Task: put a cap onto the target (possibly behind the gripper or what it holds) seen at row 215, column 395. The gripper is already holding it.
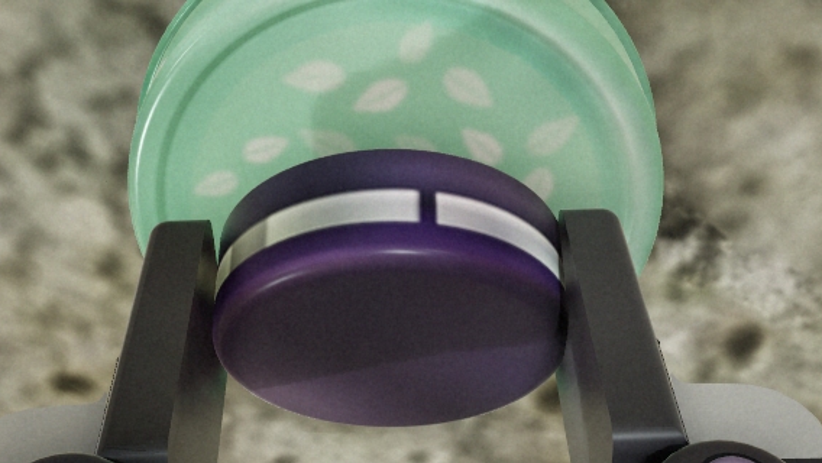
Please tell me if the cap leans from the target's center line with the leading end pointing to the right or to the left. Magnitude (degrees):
Left, 1°
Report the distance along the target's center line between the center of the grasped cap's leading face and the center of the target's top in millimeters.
12.6 mm
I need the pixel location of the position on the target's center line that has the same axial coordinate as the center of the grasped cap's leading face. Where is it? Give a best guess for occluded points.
[394, 272]
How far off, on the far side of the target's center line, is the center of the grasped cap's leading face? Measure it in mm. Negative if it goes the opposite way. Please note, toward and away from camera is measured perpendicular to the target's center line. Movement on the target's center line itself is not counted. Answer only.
-2.9
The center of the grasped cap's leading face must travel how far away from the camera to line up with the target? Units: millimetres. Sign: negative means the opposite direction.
2.9
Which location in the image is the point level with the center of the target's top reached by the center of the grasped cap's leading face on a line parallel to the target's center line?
[392, 196]
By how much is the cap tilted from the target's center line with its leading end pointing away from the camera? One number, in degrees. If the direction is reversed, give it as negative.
-22
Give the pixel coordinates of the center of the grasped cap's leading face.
[391, 252]
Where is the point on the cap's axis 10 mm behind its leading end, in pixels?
[391, 327]
